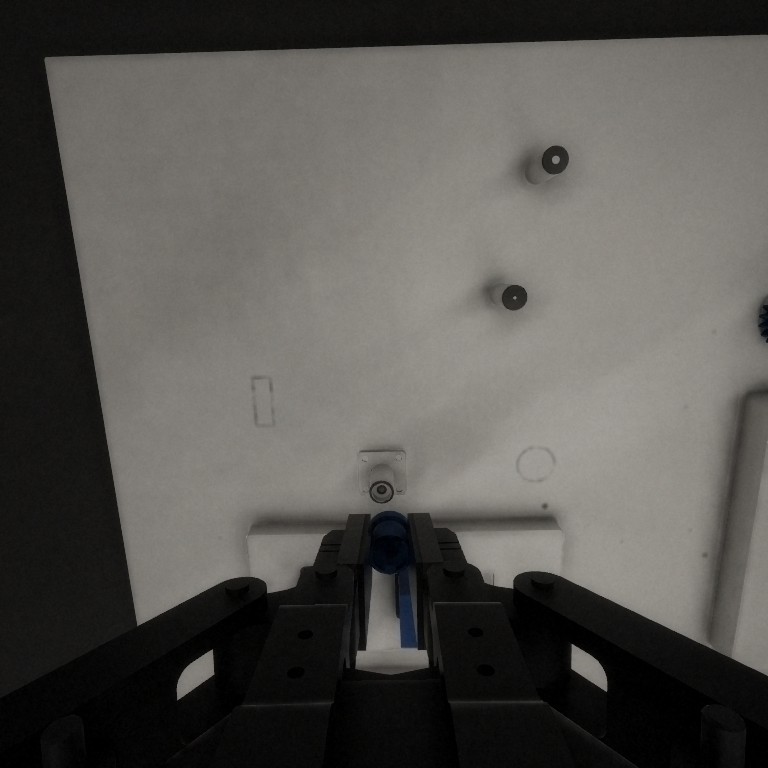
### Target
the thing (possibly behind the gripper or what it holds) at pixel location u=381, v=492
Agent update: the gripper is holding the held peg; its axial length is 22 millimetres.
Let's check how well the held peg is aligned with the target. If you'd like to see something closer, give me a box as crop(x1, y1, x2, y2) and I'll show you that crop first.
crop(280, 440, 440, 600)
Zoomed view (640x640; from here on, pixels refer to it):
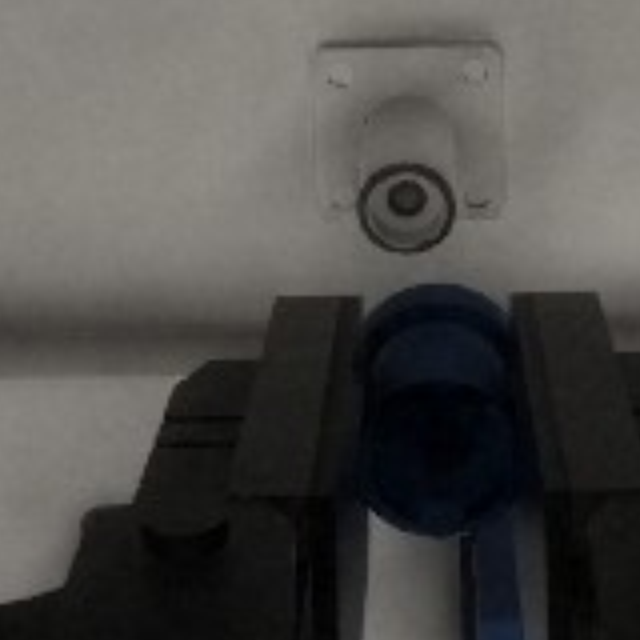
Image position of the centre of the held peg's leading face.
[437, 359]
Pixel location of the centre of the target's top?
[406, 210]
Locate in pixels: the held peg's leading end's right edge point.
[524, 360]
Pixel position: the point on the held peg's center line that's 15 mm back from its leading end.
[439, 462]
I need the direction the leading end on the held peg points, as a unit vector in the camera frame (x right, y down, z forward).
[0.00, -0.22, 0.98]
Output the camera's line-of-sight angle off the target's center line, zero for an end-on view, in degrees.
26 degrees
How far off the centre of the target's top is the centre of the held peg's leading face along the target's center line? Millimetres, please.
7.2 mm
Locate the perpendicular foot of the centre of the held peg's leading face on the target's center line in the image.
[405, 250]
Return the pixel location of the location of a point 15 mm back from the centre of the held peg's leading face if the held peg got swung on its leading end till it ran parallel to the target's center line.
[438, 464]
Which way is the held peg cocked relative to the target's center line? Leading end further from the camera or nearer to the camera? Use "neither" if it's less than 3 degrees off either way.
neither
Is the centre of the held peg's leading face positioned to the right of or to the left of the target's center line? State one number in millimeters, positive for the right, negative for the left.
2.7
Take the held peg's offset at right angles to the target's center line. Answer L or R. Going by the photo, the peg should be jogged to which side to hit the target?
L
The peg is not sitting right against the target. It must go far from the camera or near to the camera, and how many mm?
Near to the camera, by 9.7 mm.
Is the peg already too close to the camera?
No
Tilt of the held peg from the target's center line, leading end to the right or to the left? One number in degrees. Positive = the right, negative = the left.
0
